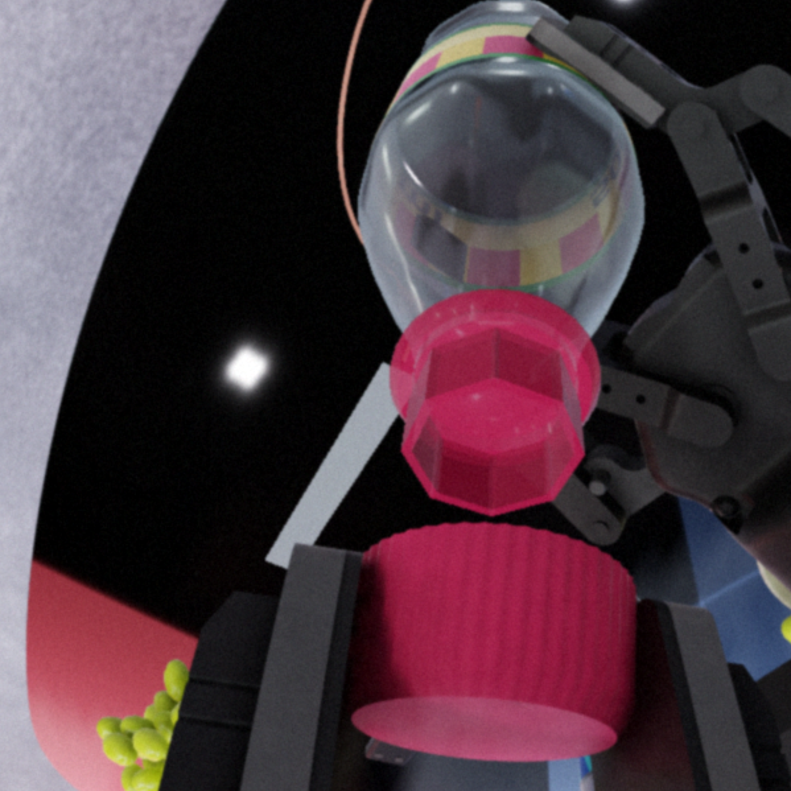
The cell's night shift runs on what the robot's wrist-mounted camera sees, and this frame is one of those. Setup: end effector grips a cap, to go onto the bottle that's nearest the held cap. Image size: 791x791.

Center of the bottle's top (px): [493, 452]

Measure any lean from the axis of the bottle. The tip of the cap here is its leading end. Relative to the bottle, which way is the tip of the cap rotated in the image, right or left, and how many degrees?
Right, 4 degrees

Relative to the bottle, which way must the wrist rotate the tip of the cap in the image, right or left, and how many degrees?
Left, 4 degrees

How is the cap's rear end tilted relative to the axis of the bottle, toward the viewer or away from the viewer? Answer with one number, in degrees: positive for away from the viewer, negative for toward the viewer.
16

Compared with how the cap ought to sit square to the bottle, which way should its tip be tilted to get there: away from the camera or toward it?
Away from the camera

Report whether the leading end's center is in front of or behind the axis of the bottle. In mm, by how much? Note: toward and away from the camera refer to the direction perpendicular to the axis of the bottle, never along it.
4.7 mm in front
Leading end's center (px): [495, 589]
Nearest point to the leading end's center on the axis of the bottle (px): [491, 616]
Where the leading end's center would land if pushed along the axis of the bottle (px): [496, 425]
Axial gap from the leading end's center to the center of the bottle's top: 28.2 mm
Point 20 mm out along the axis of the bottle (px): [492, 561]
